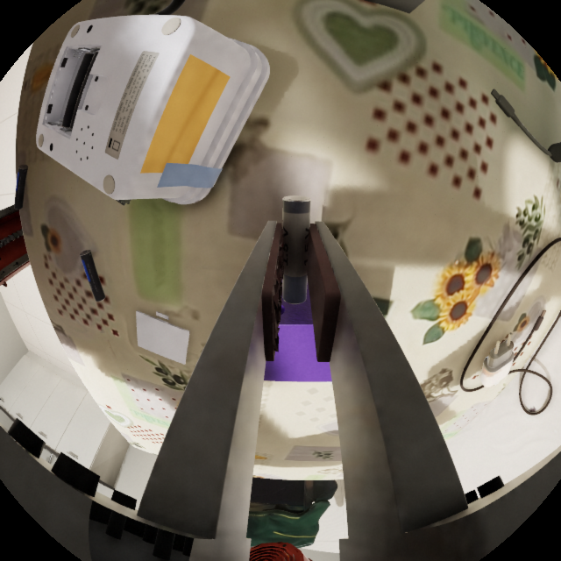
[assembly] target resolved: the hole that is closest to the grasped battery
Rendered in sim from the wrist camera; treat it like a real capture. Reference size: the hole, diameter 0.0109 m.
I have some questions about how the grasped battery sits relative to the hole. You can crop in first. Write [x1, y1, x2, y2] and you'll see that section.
[230, 210, 360, 340]
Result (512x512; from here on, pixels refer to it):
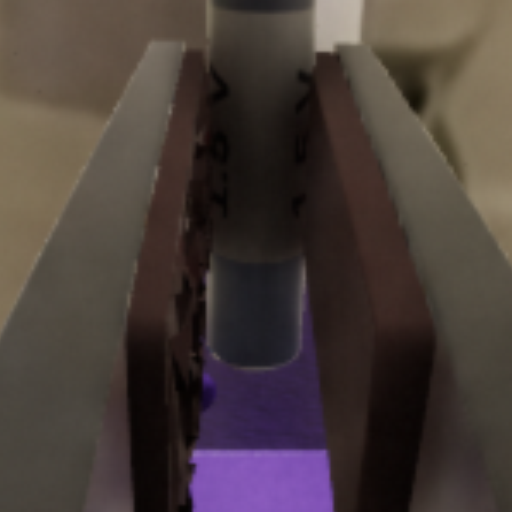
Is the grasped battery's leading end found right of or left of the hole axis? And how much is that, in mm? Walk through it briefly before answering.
Leading end at [254, 356], hole at [169, 394]
Gap along the axis ≈ 4.4 mm
Pushed straight in, it lands at [256, 388]
Its miss has a component of 87.3 px right
Scale that way ≈ 8.78 px/mm
Offset = 87.3 / 8.78 = 9.9 mm
=> 9.9 mm right
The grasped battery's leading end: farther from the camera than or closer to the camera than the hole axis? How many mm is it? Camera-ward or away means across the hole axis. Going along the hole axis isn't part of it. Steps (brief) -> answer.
Leading end at [254, 356], hole at [169, 394]
Gap along the axis ≈ 4.4 mm
Pushed straight in, it lands at [256, 388]
Its miss has a component of 4.1 px closer to the camera
Scale that way ≈ 5.13 px/mm
Offset = 4.1 / 5.13 = 0.8 mm
=> 0.8 mm closer
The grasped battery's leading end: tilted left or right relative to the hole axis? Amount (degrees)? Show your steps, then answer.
Leading end at [254, 356]
30 mm back along its center line: [260, 93]
If it were straight, that would be at [232, 94]
The difference has a component of 28.0 px right
At about 10.32 px/mm, that's 28.0 / 10.32 = 2.7 mm
Its back end leans asin(2.7 / 30) = 5° that way, so its leading end points left
=> 5° left
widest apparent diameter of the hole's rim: 95 px
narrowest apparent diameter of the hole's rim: 55 px
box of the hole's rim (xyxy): [122, 366, 216, 423]
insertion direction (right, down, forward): [0.09, 0.87, 0.48]
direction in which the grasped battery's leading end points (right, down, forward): [0.00, 0.88, 0.48]
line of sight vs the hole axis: 55°
